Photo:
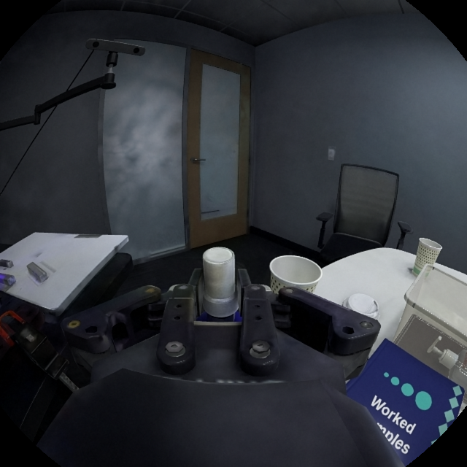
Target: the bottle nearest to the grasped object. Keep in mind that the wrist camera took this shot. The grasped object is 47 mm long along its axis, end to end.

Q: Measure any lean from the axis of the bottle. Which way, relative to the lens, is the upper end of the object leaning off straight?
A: Toward the lens
